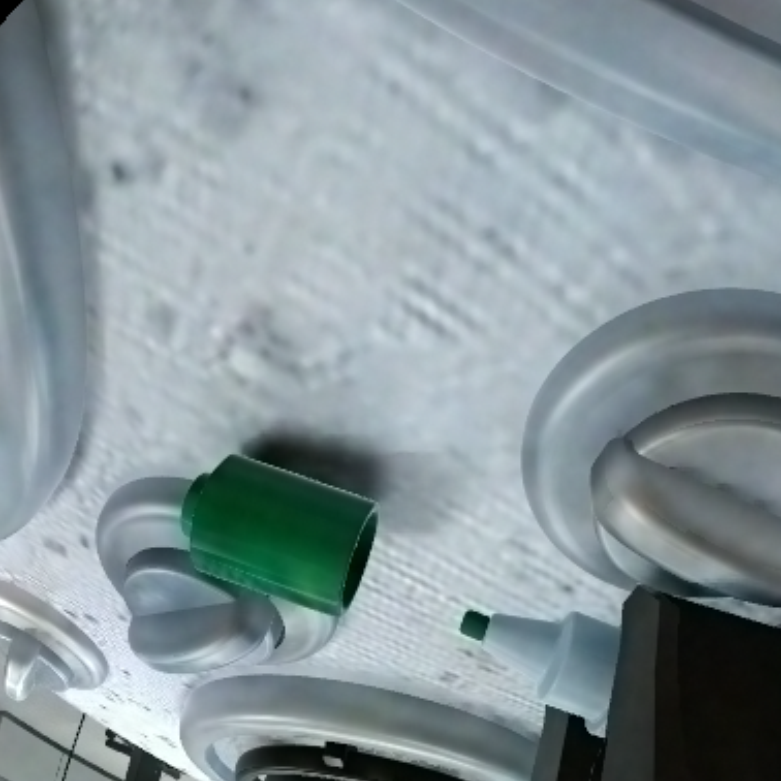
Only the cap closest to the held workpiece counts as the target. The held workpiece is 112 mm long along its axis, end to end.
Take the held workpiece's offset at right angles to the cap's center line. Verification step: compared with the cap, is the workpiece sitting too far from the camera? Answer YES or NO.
NO
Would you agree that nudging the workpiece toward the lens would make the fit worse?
Yes
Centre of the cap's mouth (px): [360, 560]
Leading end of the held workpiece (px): [462, 620]
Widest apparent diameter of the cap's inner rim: 101 px
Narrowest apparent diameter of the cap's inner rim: 15 px
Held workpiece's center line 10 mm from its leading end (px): [530, 646]
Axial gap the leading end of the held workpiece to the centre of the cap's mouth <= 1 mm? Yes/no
No
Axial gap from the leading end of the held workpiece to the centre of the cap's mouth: 16 mm
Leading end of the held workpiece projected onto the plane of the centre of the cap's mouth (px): [348, 583]
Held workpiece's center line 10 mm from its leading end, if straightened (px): [531, 642]
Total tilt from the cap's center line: 4°
